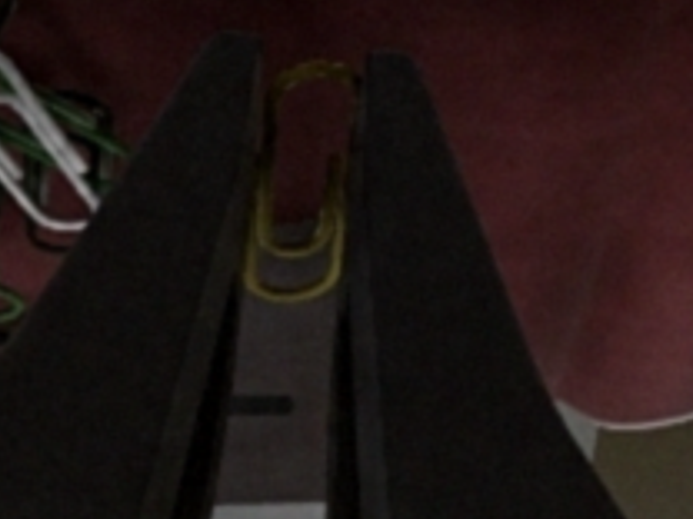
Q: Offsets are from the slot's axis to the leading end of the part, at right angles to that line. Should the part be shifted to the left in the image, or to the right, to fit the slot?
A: It should be shifted to the left.
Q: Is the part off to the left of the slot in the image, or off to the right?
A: It's off to the right.
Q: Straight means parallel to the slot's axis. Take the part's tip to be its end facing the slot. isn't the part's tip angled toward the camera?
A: yes
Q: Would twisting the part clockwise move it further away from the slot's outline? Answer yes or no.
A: No
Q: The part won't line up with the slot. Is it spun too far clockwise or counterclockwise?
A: It's spun 5° too far counterclockwise.
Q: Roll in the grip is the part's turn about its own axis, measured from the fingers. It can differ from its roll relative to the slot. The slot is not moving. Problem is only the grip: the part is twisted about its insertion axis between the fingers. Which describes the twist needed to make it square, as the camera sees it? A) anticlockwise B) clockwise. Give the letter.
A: B
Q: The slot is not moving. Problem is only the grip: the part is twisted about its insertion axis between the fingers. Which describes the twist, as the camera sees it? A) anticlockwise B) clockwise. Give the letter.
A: A
